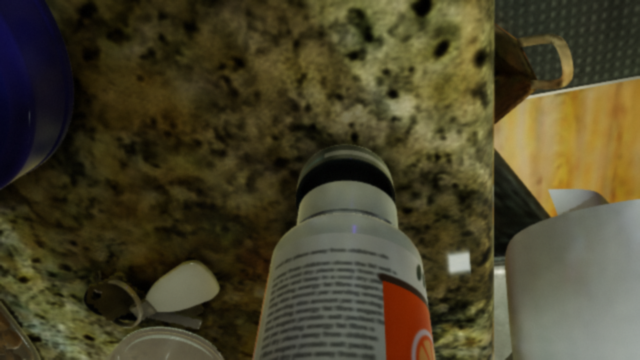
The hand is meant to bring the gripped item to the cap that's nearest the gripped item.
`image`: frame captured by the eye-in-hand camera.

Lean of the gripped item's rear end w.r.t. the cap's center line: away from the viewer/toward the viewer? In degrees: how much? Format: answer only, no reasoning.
16° away
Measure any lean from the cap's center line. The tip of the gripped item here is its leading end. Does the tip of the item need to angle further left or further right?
Further left
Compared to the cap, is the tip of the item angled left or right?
Right.
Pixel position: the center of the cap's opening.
(345, 203)
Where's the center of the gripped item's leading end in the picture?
(347, 214)
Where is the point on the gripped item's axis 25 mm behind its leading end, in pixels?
(345, 272)
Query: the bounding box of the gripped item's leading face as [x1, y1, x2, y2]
[298, 180, 396, 243]
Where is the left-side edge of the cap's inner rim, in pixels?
(298, 204)
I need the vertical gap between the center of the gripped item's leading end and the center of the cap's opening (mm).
8.2
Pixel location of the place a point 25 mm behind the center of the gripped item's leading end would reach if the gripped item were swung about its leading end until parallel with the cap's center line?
(348, 259)
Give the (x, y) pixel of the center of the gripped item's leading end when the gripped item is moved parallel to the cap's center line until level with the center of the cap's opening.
(346, 202)
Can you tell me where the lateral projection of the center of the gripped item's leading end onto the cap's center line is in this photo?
(345, 215)
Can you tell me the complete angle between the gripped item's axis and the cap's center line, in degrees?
16
